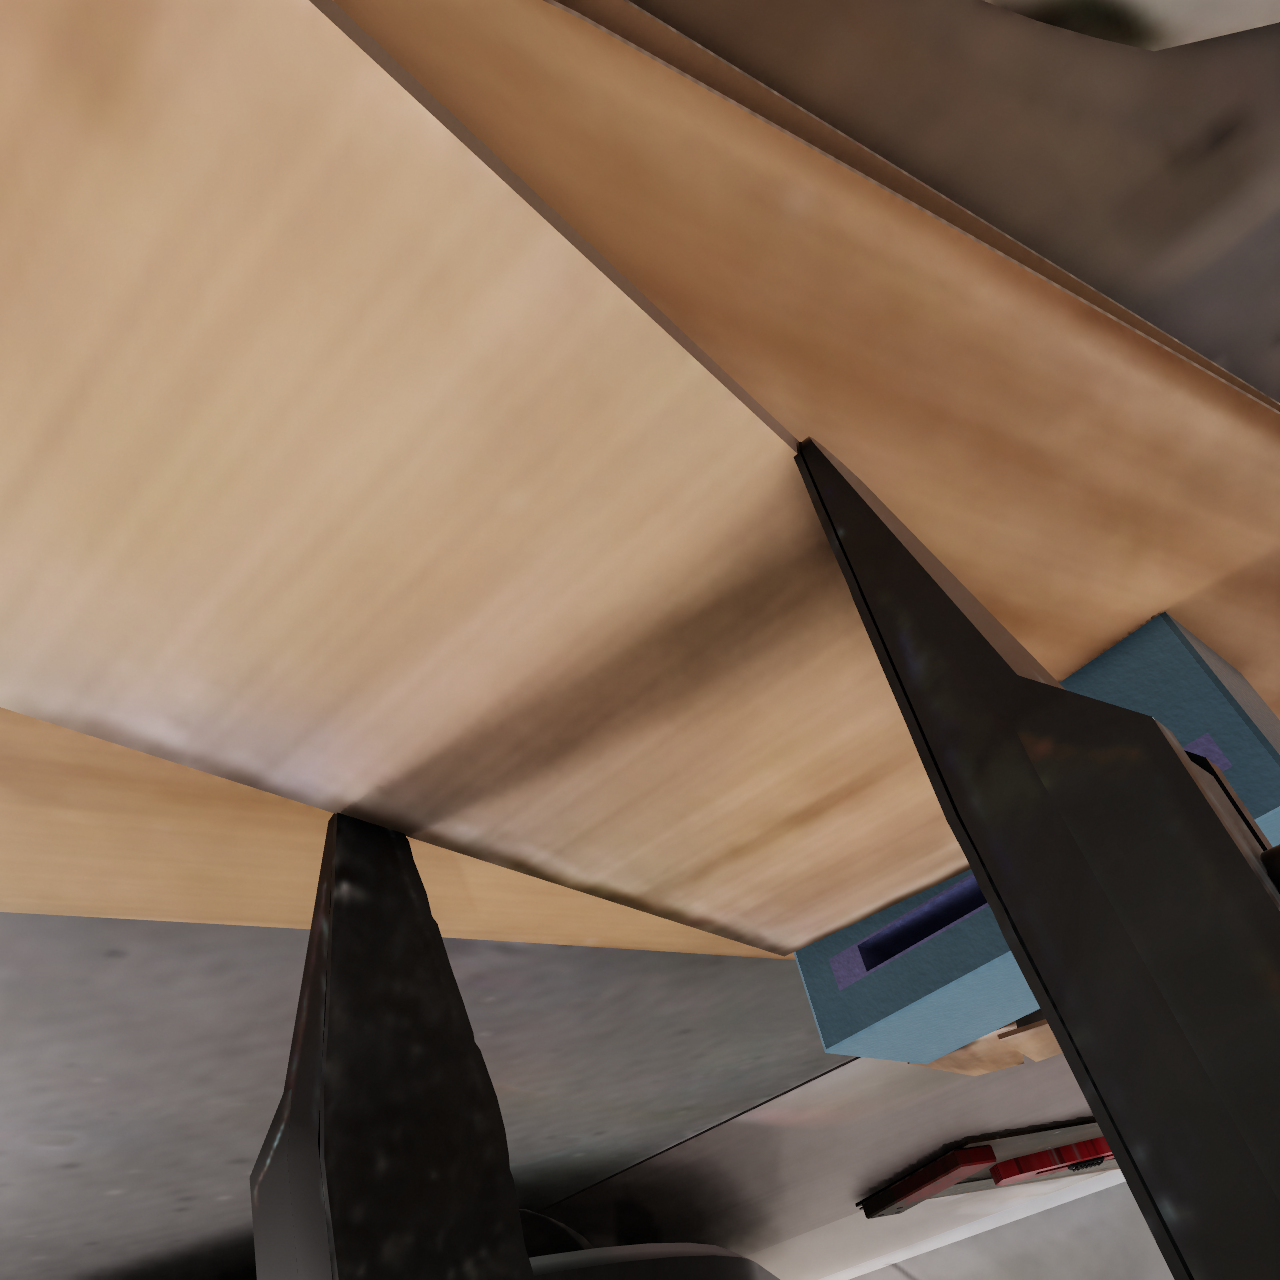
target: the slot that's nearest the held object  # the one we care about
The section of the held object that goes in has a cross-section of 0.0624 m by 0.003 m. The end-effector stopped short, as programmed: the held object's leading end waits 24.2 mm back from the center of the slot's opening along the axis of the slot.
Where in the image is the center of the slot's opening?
(1003, 875)
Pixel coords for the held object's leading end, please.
(947, 869)
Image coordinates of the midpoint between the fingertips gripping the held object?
(548, 636)
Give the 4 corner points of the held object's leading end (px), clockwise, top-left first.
(780, 939), (1141, 764), (1152, 783), (785, 956)
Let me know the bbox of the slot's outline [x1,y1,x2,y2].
[857, 760, 1186, 971]
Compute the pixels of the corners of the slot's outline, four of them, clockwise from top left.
(857, 945), (1167, 760), (1186, 788), (866, 971)
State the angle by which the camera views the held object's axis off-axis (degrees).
29 degrees
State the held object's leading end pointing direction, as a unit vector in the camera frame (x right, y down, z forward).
[0.67, 0.40, 0.63]
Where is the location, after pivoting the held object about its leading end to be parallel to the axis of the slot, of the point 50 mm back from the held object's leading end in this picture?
(713, 791)
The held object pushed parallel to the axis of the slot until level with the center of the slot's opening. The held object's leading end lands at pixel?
(1028, 896)
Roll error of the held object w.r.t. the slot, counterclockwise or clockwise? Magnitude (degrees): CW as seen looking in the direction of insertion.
clockwise, 3 degrees
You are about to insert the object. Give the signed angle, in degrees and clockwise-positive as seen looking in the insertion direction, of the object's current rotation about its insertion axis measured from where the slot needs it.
+3°
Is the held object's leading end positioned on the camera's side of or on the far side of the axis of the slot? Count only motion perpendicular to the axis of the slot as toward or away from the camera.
camera's side
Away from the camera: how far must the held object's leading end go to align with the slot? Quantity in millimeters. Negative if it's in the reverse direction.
5.2
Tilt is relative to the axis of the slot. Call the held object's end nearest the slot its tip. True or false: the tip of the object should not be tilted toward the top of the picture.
False
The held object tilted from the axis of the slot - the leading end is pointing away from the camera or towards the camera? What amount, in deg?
away, 5 degrees
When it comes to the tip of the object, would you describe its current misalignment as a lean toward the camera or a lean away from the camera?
Away
